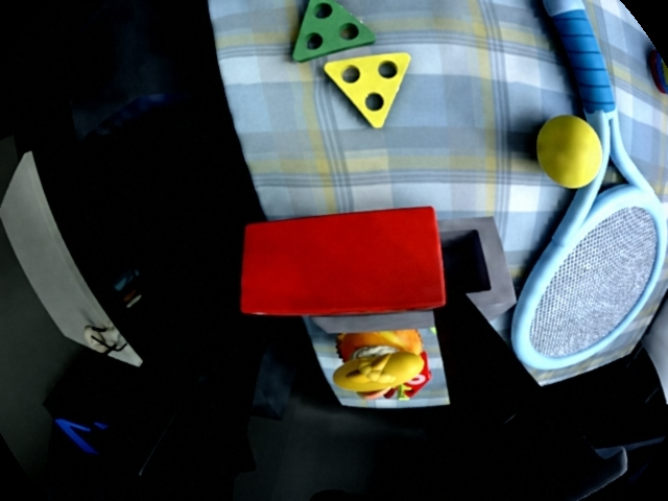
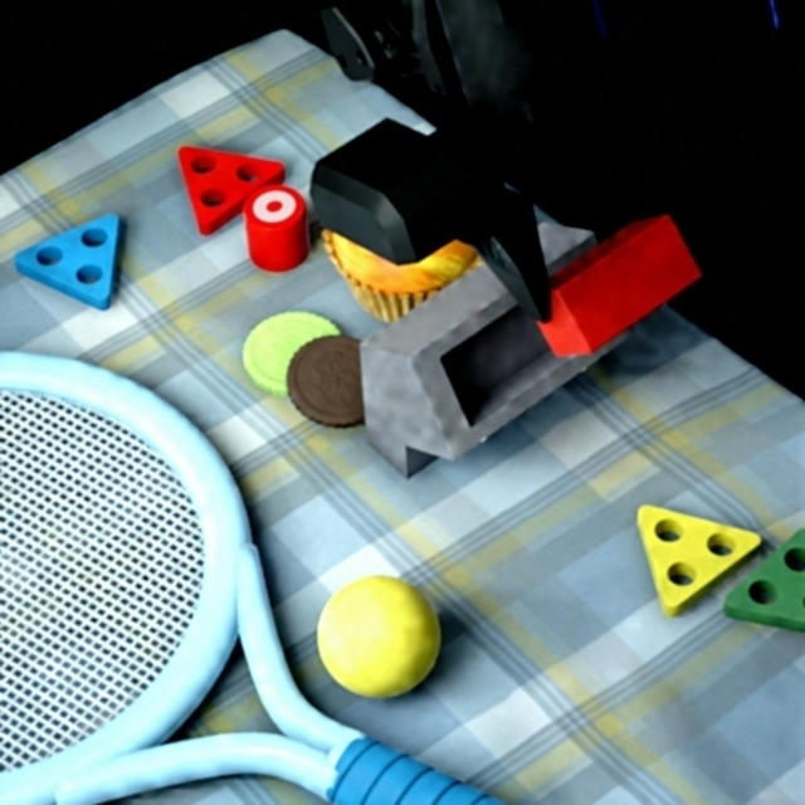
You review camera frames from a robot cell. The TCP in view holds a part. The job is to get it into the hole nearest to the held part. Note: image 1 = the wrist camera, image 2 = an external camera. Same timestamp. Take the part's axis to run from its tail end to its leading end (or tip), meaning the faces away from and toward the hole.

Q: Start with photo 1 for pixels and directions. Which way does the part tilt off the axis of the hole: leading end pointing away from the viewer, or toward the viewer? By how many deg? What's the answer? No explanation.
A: 14 degrees away
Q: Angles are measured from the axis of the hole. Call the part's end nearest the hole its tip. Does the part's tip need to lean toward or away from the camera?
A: It needs to lean toward the camera.
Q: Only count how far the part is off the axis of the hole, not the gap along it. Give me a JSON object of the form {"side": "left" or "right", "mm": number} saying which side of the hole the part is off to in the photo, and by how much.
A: {"side": "left", "mm": 31.6}
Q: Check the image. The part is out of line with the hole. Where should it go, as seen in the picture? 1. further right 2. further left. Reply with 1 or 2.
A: 1
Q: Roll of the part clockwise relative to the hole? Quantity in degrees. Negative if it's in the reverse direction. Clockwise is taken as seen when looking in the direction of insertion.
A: 0
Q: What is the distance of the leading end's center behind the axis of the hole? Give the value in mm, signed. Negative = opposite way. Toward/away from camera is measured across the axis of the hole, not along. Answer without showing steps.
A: -14.0
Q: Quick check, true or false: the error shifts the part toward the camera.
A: True
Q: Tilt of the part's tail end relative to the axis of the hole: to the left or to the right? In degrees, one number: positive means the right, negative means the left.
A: 1
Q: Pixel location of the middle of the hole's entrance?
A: (422, 263)
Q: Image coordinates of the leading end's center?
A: (349, 277)
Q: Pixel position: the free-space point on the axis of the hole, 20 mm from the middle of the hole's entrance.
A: (426, 242)
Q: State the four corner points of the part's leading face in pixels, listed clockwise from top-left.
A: (278, 247), (422, 235), (429, 309), (277, 315)
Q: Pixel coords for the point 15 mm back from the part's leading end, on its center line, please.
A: (342, 270)
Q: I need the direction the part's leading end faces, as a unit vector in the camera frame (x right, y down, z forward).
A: [0.20, 0.26, 0.95]
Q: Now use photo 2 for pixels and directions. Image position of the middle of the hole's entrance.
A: (515, 351)
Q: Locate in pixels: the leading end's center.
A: (595, 288)
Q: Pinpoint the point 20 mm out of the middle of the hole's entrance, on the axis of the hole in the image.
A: (543, 358)
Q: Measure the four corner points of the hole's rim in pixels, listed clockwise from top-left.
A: (438, 357), (559, 275), (589, 346), (470, 429)
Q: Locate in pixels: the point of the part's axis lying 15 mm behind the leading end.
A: (613, 285)
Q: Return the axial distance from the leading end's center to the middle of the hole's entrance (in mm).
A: 23.8
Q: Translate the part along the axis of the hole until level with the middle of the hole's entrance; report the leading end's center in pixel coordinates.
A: (560, 281)
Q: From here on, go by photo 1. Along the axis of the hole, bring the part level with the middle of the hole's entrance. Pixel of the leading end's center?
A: (358, 296)
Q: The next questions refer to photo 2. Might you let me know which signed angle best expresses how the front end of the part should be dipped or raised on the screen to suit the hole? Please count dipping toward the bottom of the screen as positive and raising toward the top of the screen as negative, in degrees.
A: -9°
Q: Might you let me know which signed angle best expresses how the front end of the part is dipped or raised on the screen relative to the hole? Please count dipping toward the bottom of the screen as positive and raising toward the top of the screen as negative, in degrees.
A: +9°
